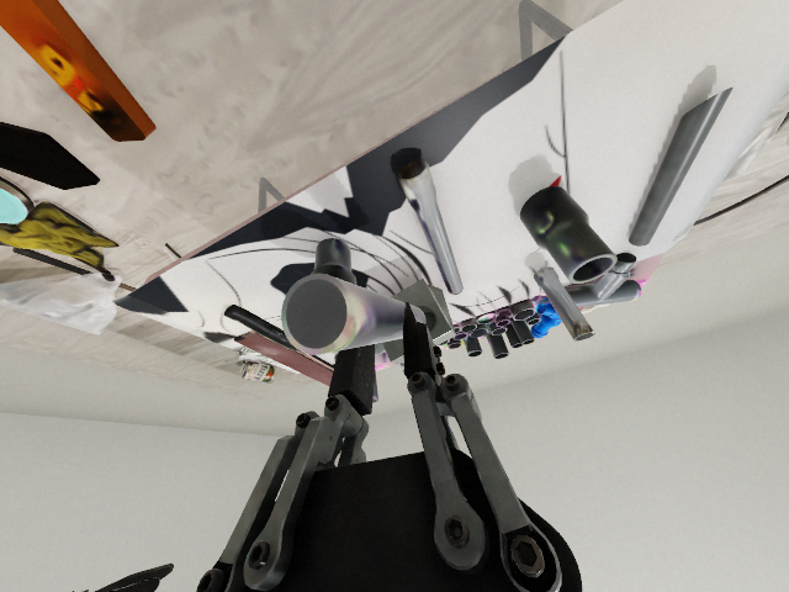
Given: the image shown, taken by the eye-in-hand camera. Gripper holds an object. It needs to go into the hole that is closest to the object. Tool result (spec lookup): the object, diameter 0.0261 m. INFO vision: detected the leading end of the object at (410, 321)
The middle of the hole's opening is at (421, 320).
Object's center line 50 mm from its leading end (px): (394, 319)
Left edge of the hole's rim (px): (407, 321)
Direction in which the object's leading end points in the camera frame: [0.27, 0.11, 0.96]
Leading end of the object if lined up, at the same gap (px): (408, 310)
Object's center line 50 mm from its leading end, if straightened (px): (391, 308)
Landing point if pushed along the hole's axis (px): (423, 329)
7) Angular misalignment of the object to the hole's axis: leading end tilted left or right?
Left
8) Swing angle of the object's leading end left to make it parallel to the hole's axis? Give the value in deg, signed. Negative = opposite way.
-2
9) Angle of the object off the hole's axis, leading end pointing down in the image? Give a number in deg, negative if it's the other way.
-9
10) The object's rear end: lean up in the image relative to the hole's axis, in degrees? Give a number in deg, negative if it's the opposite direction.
-9
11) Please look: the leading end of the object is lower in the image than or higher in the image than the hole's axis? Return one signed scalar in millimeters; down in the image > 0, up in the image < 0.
9.2
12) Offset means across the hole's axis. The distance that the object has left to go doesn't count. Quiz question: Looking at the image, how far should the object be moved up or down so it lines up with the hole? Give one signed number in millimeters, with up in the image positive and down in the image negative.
+9.2 mm
